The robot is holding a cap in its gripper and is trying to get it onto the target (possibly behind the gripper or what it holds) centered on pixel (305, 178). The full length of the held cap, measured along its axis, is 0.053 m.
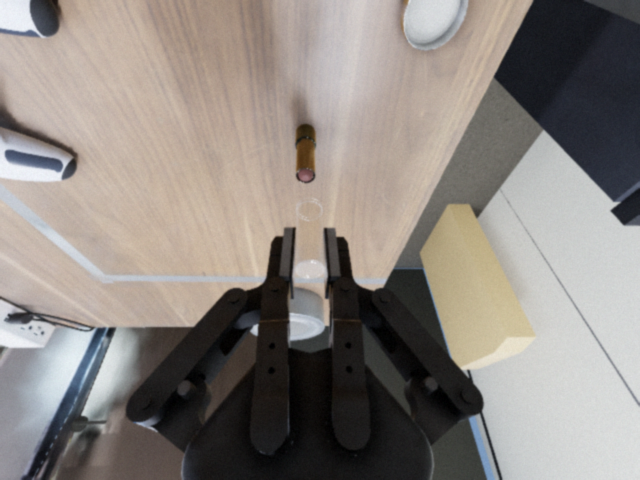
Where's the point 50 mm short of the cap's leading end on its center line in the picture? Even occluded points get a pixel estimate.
(309, 266)
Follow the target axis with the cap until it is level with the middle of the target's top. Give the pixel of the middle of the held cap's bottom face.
(308, 178)
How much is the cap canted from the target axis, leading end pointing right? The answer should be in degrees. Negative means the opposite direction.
0.0
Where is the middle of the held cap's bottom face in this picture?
(309, 208)
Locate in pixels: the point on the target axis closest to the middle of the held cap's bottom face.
(305, 208)
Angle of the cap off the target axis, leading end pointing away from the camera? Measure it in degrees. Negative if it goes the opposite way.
4.5
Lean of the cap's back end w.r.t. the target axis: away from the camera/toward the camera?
Toward
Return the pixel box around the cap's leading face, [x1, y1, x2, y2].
[296, 197, 322, 217]
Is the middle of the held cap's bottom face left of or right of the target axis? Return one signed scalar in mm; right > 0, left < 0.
2.4
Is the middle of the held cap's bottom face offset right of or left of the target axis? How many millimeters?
Right, 2.4 mm
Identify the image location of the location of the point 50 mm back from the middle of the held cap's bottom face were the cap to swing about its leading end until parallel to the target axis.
(309, 270)
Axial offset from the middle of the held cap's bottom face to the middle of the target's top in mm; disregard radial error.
31.3 mm
